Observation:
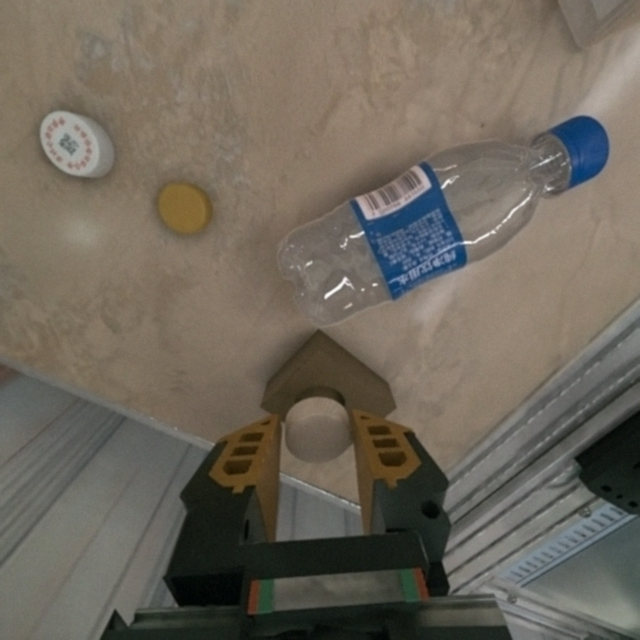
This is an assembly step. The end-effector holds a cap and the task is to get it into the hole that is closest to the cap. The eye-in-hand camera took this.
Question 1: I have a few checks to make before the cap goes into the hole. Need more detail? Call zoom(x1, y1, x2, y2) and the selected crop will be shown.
zoom(240, 320, 390, 470)
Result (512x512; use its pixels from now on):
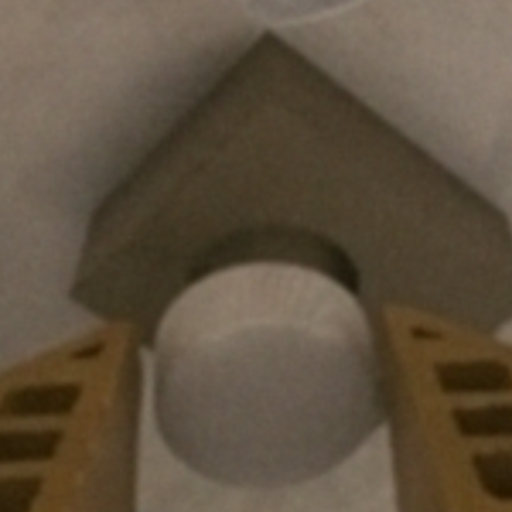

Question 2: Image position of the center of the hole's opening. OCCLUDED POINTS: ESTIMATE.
(272, 298)

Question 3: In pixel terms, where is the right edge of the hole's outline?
(363, 298)

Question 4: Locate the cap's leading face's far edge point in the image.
(262, 427)

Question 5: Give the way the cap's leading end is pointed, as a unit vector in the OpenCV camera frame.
[-0.06, -0.41, 0.91]

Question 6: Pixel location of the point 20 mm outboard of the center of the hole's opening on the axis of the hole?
(272, 371)

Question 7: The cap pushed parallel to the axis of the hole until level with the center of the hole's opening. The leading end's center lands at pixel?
(264, 233)

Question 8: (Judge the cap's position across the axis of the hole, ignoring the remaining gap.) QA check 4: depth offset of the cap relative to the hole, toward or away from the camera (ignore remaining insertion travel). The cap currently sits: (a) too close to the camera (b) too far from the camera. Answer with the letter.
a

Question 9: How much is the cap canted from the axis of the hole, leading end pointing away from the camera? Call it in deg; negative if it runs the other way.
0
